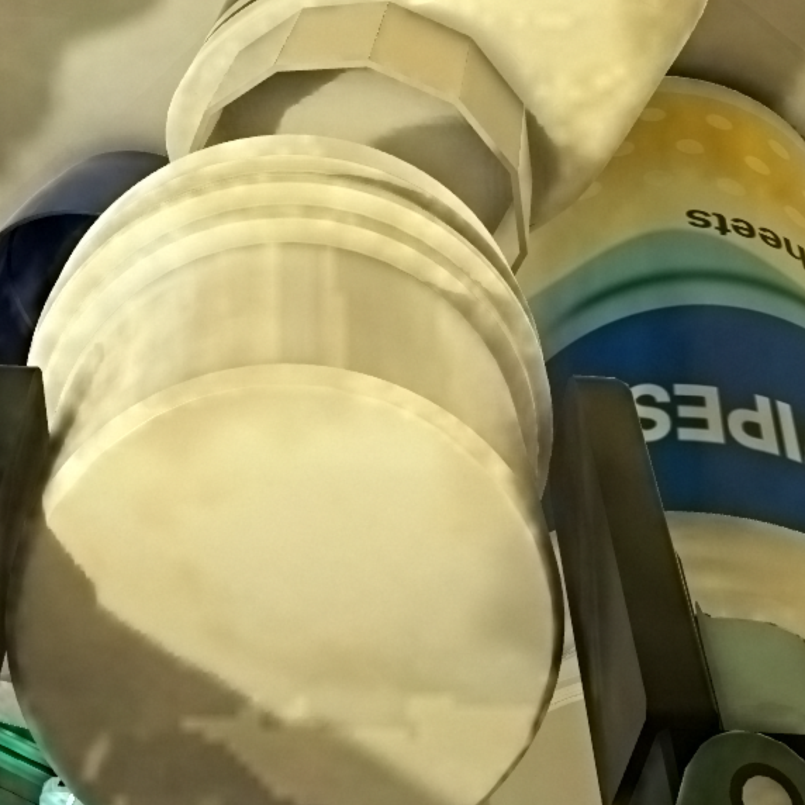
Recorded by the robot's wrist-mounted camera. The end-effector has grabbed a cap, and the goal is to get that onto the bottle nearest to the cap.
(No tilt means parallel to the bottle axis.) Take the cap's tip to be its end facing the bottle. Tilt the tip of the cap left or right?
Right
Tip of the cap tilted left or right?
Left
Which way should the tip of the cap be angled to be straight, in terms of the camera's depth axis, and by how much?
Toward the camera, 18°
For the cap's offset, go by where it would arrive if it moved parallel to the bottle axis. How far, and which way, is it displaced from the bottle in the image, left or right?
3 mm left
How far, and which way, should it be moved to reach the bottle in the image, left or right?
3 mm right
